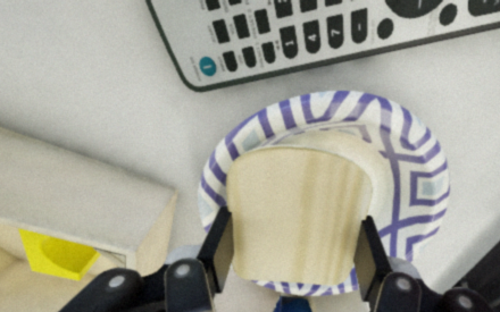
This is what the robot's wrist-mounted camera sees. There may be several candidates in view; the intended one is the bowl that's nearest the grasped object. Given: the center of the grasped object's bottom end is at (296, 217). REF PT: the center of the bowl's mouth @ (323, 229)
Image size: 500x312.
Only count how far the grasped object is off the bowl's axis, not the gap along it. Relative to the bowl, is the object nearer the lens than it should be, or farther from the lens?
Nearer
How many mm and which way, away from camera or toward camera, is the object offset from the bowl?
25.1 mm toward the camera.
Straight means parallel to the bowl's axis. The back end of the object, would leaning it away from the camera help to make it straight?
Yes
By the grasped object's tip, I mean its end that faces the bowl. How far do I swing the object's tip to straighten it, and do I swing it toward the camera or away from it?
15°, toward the camera
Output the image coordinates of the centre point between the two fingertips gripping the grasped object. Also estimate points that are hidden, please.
(296, 217)
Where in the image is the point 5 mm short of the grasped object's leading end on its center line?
(296, 221)
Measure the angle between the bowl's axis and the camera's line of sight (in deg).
42
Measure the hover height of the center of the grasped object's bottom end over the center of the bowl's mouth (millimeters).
16.8
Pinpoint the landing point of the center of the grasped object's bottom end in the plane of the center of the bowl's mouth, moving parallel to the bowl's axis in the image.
(296, 198)
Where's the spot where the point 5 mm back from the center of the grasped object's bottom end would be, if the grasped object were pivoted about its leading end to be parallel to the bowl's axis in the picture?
(297, 223)
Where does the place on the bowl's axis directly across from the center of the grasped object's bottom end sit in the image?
(326, 248)
